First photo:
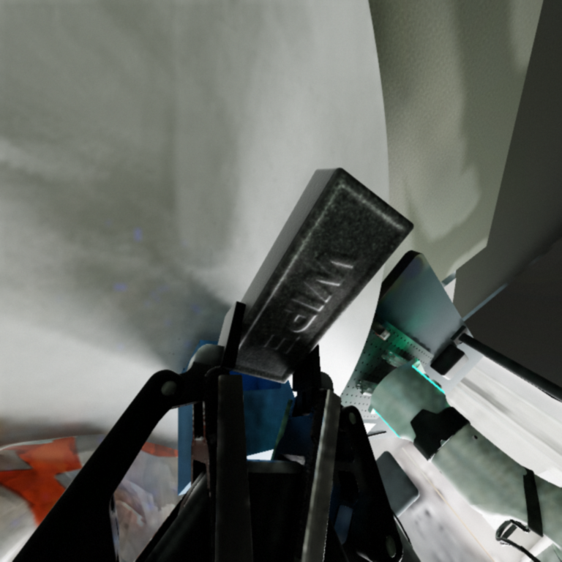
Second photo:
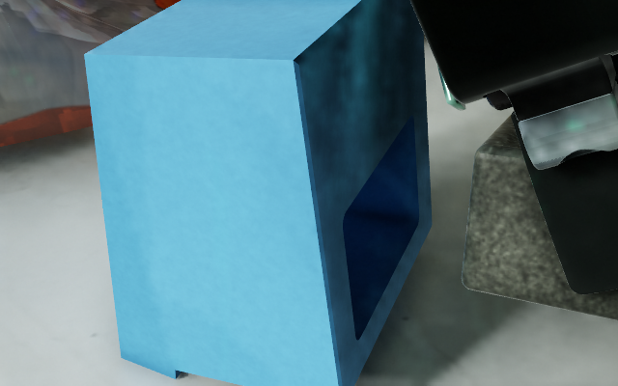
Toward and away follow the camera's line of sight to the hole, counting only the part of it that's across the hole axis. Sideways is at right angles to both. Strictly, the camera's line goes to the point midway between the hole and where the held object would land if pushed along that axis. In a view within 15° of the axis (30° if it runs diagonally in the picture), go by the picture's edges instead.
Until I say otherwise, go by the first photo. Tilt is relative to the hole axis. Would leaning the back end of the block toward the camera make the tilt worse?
No

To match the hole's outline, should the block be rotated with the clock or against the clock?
against

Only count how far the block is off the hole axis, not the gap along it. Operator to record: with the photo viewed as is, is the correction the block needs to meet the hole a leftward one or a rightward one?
Rightward

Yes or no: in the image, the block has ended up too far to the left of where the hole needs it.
Yes

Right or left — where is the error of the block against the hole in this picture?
Left

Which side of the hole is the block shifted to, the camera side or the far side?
The camera side, 11.1 mm.

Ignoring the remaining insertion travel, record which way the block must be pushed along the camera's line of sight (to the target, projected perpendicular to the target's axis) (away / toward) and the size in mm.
Away, 11.1 mm

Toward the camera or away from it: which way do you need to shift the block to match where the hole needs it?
Away
